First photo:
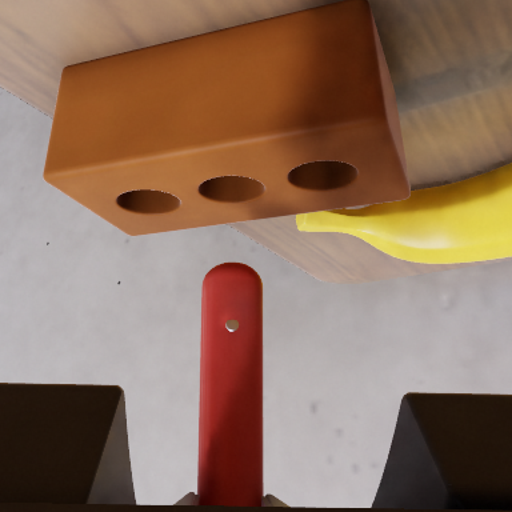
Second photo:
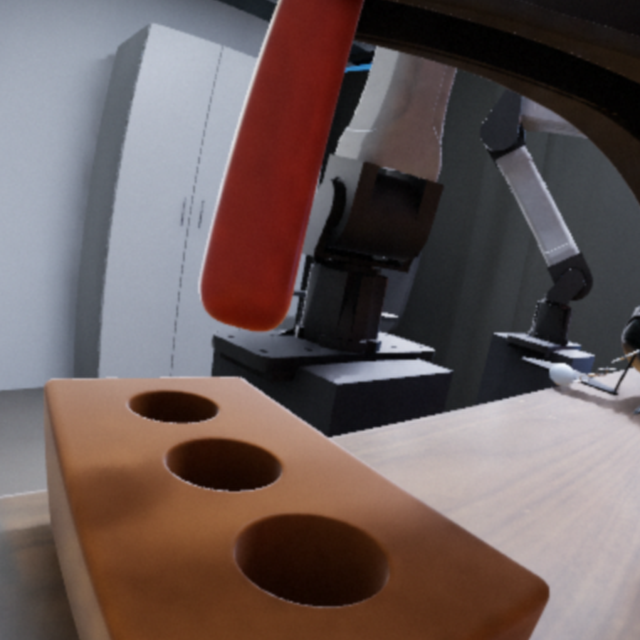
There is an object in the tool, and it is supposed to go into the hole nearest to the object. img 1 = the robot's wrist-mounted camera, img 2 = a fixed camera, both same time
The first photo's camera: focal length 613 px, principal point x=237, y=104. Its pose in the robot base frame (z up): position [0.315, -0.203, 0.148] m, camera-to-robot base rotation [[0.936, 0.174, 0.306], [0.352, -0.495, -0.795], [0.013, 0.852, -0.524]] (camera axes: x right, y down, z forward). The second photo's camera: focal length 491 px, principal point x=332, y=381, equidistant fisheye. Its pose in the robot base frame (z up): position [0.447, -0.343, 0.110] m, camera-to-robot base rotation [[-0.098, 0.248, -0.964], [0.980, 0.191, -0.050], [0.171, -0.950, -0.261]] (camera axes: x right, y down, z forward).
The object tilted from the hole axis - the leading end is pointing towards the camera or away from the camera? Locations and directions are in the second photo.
Towards
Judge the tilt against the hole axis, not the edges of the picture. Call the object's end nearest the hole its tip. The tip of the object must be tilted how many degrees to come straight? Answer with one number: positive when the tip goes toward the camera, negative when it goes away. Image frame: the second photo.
-2°
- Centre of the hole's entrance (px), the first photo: x=231, y=190
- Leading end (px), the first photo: x=232, y=266
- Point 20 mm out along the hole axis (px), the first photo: x=232, y=255
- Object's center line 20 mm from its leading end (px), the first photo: x=231, y=339
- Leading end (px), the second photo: x=239, y=327
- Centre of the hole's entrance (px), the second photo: x=223, y=462
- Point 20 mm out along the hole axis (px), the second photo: x=236, y=346
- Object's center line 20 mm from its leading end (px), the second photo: x=271, y=201
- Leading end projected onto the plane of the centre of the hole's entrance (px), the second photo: x=223, y=462
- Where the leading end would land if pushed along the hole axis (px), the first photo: x=231, y=190
